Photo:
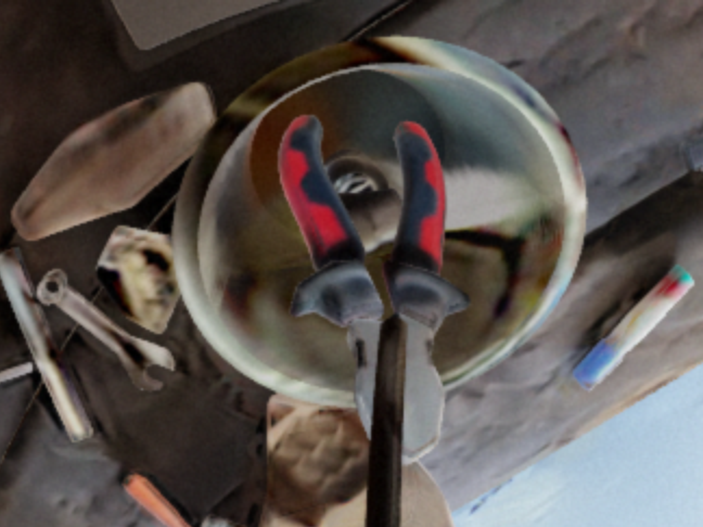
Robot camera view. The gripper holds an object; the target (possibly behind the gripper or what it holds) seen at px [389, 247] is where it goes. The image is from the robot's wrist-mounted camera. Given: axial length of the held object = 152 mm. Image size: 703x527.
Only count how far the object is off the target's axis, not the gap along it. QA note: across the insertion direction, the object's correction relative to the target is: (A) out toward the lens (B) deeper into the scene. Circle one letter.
A
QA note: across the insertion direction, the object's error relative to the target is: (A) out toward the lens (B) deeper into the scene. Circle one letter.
B
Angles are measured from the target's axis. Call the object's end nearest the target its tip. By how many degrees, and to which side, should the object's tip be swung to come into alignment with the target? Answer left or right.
14.7 degrees, left
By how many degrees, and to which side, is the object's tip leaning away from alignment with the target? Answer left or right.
14.7 degrees, right
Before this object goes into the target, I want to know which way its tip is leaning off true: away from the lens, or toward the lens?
Toward the lens
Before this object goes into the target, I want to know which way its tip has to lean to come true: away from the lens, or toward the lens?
Away from the lens
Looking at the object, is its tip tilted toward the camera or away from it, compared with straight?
toward
